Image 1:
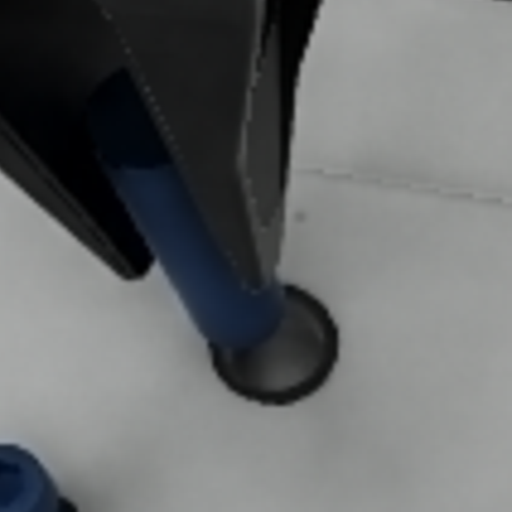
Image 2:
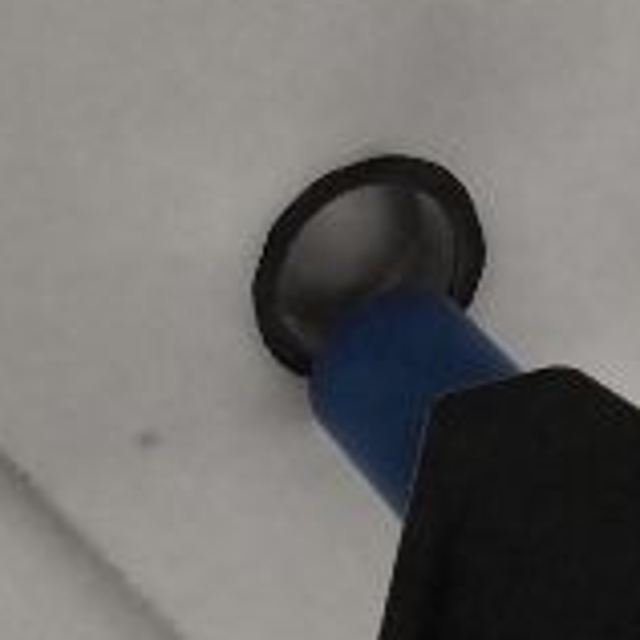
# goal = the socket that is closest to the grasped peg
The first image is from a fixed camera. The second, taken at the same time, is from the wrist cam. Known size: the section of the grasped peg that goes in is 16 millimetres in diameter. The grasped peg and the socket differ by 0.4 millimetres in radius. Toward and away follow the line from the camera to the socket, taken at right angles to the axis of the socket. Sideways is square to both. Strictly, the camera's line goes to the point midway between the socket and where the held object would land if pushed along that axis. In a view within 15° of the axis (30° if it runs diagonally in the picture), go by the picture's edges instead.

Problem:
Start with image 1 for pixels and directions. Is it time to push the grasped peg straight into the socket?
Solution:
Not yet. Swing the grasped peg's back end 4° to the right, pivoting on its leading end. Move the grasped peg 3.9 mm to the right and 5.8 mm toward the viewer. Then guide it straight in.
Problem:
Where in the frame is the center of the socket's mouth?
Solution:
(273, 342)
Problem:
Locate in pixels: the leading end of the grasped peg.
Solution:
(238, 306)
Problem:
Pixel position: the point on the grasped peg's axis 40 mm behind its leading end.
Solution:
(171, 164)
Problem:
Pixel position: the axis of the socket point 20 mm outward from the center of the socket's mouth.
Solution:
(257, 283)
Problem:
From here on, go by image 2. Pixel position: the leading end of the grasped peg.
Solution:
(389, 366)
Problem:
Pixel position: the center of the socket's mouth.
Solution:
(371, 275)
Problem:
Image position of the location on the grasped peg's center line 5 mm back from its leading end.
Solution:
(416, 394)
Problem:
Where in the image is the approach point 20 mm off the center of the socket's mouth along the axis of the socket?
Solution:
(472, 380)
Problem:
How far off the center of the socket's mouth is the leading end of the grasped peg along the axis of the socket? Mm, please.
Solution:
4.1 mm
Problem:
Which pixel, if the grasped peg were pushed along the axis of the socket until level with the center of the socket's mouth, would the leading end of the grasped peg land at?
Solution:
(371, 345)
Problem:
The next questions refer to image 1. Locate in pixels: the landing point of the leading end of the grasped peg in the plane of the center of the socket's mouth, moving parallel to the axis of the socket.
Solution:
(242, 317)
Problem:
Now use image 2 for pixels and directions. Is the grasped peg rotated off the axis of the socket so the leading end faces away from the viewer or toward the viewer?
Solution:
Toward
